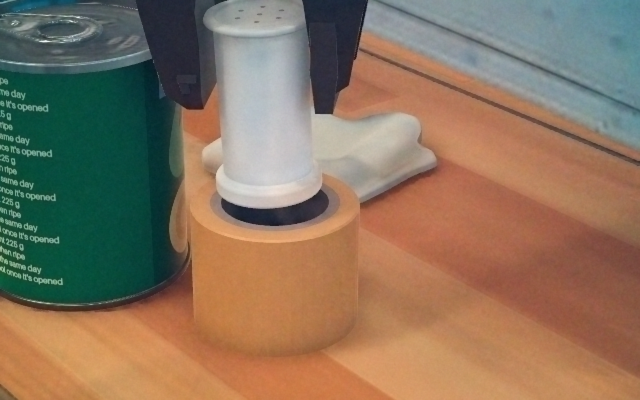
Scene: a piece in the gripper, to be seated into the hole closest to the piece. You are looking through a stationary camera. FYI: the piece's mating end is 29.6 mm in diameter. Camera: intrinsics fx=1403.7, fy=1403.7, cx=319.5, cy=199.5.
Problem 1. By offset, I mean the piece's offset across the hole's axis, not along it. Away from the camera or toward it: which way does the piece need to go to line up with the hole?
away
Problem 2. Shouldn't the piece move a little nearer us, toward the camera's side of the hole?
No
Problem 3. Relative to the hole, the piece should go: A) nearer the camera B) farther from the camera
B
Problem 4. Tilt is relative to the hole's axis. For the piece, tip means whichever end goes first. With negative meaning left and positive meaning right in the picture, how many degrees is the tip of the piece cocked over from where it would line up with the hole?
3°
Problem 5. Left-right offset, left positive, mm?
1.5 mm
